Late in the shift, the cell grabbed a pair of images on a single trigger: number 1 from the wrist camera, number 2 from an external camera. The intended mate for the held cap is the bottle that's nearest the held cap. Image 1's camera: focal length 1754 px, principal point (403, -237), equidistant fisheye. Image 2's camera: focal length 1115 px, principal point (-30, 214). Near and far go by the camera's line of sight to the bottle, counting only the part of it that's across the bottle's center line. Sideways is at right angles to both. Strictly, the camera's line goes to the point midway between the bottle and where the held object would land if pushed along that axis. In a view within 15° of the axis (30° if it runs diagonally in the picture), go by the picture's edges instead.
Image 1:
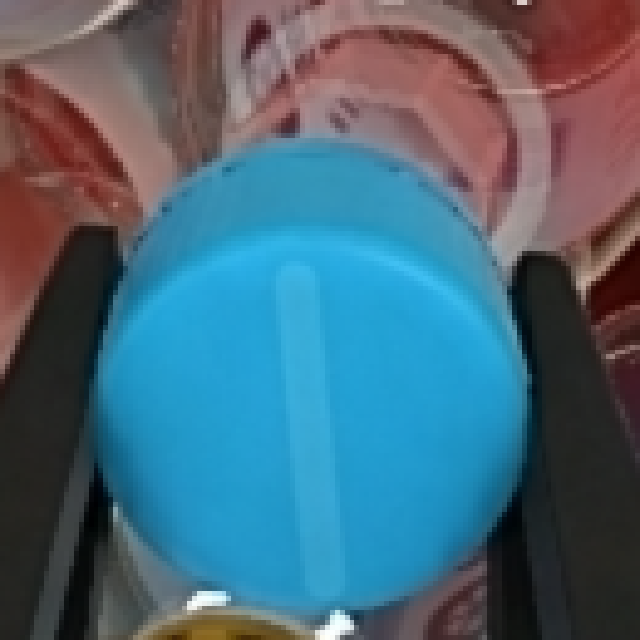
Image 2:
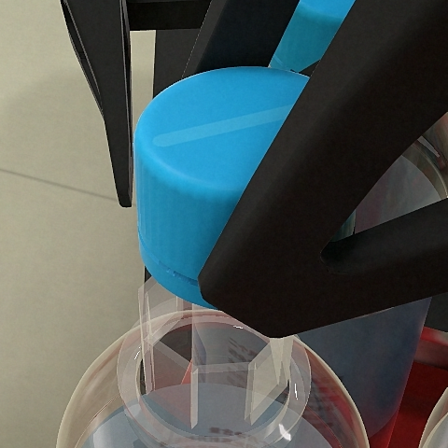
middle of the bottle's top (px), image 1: (350, 213)
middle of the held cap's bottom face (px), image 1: (311, 324)
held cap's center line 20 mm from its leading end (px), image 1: (310, 435)
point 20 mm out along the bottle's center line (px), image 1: (304, 290)
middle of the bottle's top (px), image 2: (214, 308)
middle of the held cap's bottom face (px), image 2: (243, 238)
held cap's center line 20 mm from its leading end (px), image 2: (244, 124)
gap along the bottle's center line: 16.6 mm
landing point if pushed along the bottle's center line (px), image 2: (239, 304)
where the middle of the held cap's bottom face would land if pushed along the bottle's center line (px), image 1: (349, 258)
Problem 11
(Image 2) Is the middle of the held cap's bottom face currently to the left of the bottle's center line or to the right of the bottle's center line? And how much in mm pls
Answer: right, 3.8 mm
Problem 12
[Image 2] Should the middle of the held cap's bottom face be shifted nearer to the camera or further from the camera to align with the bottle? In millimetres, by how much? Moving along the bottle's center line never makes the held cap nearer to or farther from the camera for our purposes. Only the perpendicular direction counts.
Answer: nearer, 1.1 mm
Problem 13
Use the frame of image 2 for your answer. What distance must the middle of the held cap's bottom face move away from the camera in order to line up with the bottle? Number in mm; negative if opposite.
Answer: -1.1
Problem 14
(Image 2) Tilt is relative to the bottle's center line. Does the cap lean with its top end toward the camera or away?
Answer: away
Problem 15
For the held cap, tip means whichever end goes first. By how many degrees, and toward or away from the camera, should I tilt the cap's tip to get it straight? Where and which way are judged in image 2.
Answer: 11 degrees, away from the camera.
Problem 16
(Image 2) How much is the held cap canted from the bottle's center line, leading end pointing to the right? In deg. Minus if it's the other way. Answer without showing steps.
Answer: 2
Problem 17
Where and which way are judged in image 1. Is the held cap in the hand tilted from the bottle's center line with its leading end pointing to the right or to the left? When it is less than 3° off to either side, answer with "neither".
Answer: left
